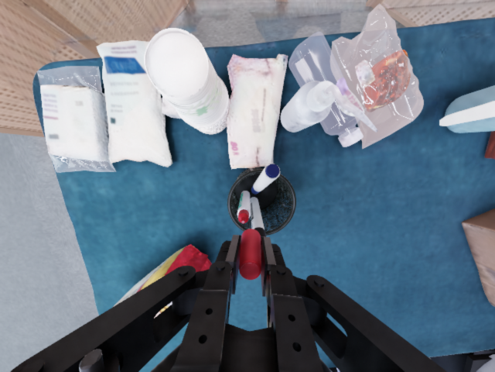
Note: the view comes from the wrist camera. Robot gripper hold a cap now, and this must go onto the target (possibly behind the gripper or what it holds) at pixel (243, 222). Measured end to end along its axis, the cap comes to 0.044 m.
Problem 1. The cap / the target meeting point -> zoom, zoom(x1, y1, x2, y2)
zoom(210, 190, 310, 290)
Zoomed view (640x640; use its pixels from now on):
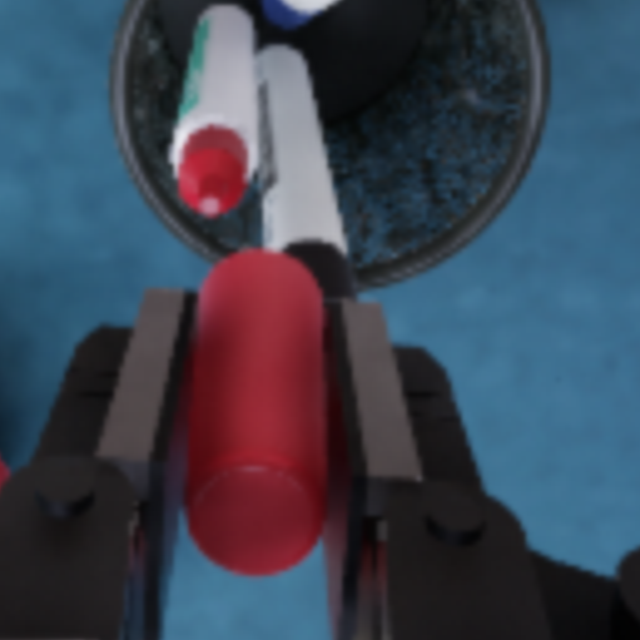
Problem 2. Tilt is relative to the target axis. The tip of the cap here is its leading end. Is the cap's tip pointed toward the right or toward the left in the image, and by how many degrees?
Toward the right, 4°
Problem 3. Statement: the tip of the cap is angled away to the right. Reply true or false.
true
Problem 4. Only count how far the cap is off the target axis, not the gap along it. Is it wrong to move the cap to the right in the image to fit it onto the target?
Yes
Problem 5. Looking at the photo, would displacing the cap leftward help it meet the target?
Yes
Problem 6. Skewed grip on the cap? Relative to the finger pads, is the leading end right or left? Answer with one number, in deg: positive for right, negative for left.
0
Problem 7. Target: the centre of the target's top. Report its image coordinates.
(210, 205)
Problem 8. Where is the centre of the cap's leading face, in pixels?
(260, 306)
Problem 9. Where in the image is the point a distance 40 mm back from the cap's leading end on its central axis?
(255, 495)
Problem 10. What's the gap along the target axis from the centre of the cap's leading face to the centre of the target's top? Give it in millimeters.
28.9 mm
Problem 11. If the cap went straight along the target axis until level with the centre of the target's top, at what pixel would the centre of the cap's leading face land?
(252, 221)
